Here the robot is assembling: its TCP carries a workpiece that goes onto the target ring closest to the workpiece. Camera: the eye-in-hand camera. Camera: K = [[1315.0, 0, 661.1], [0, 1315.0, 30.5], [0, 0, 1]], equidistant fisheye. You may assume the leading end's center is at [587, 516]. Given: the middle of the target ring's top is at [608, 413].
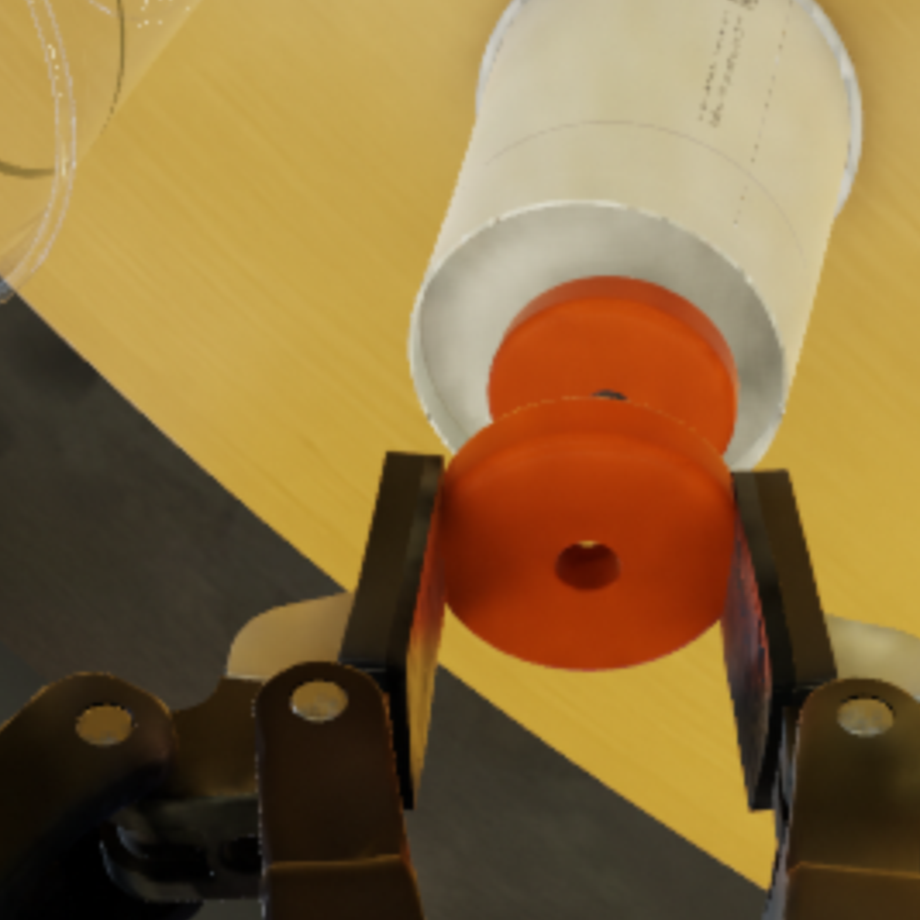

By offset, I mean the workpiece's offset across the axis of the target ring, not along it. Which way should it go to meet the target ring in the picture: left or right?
Left

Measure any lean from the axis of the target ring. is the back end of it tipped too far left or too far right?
right

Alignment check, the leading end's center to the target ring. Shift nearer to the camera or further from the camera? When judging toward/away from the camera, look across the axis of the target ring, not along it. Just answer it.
further

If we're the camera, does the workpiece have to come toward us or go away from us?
away from us
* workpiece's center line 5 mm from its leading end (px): [587, 541]
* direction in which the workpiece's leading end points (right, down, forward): [-0.05, -0.31, 0.95]
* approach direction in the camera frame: [0.11, -0.30, 0.95]
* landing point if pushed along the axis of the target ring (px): [624, 370]
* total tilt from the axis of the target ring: 9.1°
